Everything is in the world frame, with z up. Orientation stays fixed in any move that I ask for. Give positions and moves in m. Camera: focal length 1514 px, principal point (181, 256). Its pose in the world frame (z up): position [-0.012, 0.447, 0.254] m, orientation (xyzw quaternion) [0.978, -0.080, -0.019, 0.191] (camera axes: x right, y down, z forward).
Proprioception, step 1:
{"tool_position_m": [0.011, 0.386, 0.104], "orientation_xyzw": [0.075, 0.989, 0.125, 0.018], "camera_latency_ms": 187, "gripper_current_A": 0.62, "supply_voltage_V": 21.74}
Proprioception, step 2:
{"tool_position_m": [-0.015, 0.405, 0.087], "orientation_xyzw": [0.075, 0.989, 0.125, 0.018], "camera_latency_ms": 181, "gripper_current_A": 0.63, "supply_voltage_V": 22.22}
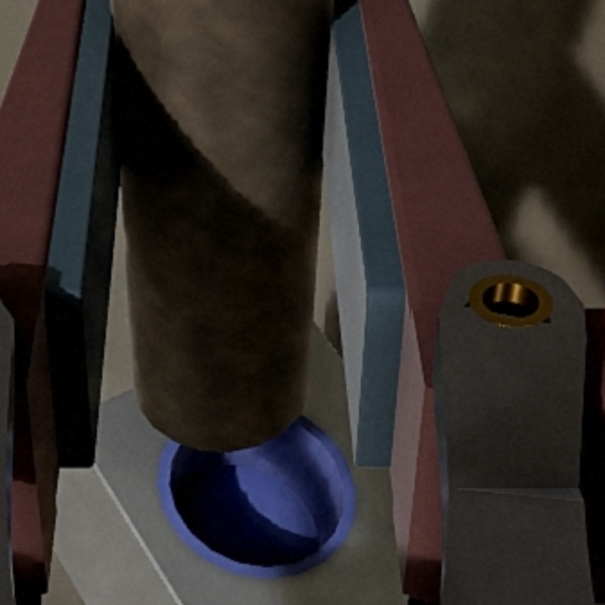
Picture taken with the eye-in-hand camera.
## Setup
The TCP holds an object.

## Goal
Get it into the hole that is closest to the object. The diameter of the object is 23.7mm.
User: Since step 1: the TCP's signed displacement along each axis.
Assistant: [-0.026, 0.019, -0.017]
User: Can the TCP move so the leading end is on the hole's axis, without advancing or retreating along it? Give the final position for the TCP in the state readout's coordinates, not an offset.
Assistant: [-0.007, 0.400, 0.090]
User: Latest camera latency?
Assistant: 181 ms
